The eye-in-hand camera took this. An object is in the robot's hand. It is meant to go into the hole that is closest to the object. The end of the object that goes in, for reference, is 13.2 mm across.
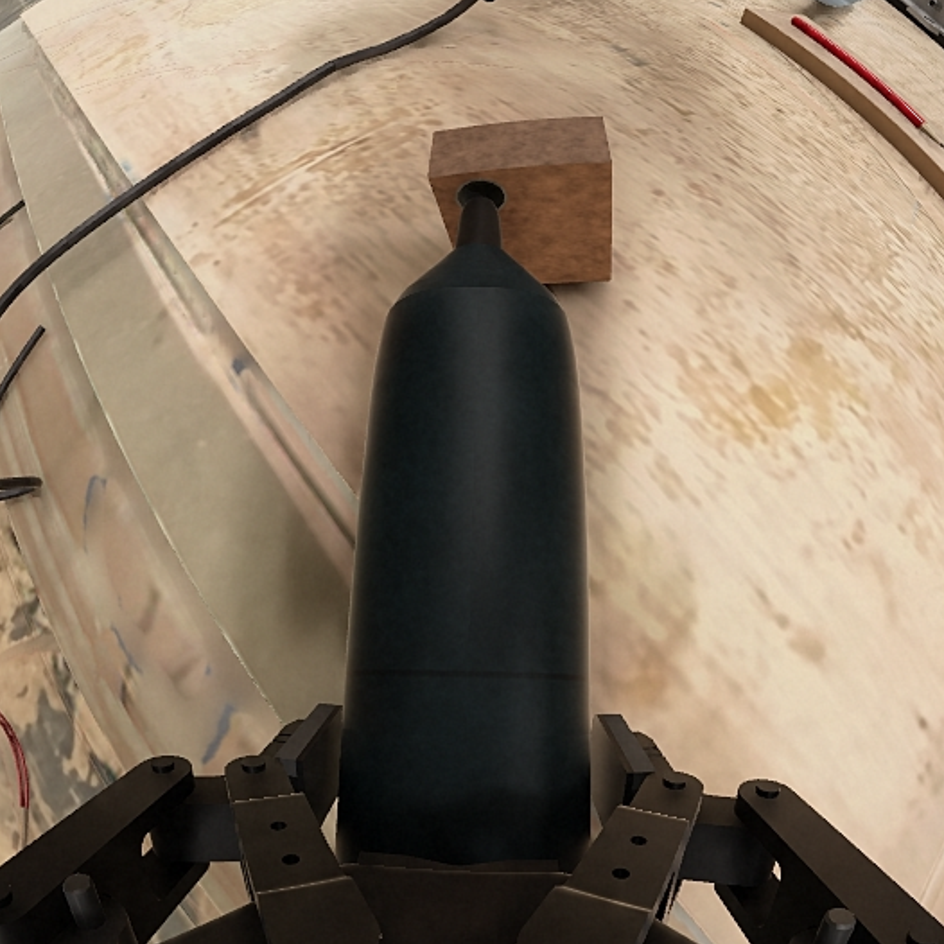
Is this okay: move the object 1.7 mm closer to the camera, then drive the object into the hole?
No. Tilt the object's back end 3.9 degrees farther from the camera, pivoting on its leading end. Then make that move, and guide it straight in.
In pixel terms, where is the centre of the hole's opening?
[481, 197]
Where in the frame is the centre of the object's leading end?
[480, 207]
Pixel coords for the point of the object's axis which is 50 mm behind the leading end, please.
[476, 322]
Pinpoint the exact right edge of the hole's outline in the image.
[504, 198]
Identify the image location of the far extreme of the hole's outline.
[480, 213]
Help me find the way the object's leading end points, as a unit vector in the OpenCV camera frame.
[0.02, -0.97, 0.24]
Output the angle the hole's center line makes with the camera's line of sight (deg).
41.7 degrees
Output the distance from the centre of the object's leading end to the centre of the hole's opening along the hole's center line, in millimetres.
3.4 mm
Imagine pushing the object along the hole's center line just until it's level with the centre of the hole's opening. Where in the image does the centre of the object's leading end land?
[480, 201]
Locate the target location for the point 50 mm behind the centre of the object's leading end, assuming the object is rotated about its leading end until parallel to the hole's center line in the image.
[475, 329]
